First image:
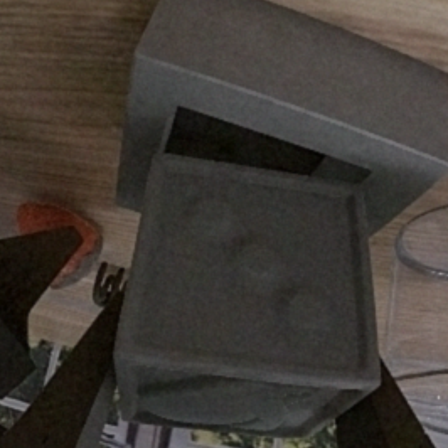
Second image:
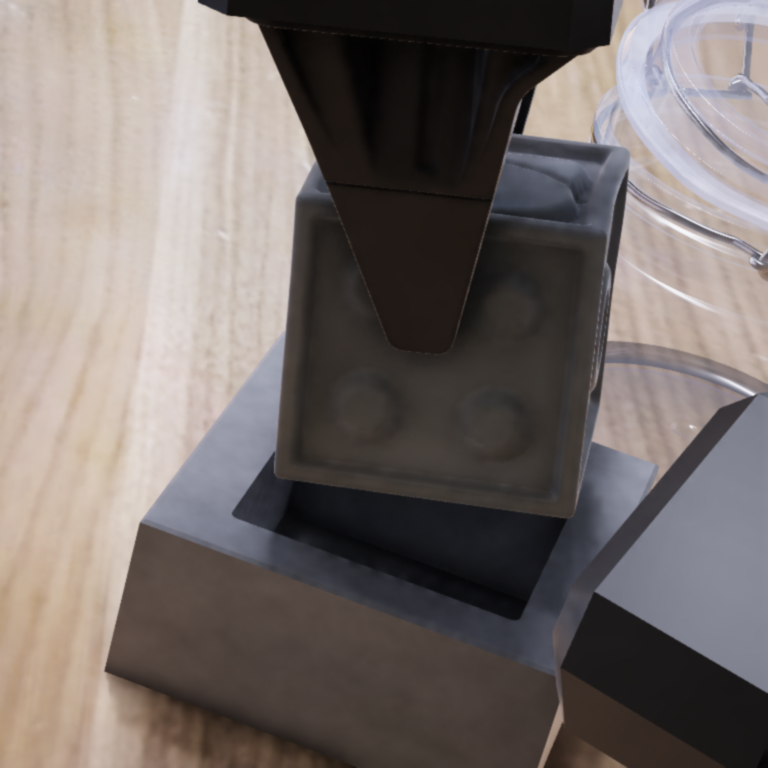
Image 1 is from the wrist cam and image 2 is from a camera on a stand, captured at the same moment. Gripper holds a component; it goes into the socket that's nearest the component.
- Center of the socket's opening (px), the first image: [246, 187]
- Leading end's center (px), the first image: [242, 227]
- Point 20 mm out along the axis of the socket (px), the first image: [232, 247]
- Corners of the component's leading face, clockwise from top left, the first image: [153, 148], [363, 182], [305, 283], [146, 261]
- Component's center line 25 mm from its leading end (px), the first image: [237, 304]
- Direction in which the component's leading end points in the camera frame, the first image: [0.04, -0.76, 0.65]
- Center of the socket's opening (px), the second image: [413, 498]
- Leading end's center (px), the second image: [442, 445]
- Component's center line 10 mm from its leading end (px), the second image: [447, 396]
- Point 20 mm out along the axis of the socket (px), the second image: [439, 410]
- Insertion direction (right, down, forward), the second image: [-0.24, 0.84, 0.48]
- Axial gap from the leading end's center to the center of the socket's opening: 12 mm
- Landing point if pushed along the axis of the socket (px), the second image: [426, 498]
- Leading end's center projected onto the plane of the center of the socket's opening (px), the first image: [249, 192]

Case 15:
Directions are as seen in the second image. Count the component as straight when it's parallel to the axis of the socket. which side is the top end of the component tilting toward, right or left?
left

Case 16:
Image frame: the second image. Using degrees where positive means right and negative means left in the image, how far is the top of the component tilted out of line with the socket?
-9.8°

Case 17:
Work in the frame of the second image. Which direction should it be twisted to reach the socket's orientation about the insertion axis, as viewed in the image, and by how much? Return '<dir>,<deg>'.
clockwise,6.1

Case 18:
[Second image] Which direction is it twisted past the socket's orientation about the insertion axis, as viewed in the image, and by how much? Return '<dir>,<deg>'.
counterclockwise,6.1

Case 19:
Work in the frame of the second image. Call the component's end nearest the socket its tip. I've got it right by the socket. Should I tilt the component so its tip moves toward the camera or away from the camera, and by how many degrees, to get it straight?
Tip away from the camera, 7.0°

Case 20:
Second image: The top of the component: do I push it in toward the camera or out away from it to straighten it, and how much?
In toward the camera, 7.0 degrees

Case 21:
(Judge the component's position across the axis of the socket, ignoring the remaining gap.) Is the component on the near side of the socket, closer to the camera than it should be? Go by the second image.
No

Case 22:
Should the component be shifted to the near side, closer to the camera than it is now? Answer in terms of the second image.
Yes

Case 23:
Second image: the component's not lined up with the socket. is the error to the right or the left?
to the right

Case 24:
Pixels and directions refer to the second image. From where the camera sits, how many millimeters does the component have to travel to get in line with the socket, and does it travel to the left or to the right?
2 mm, to the left
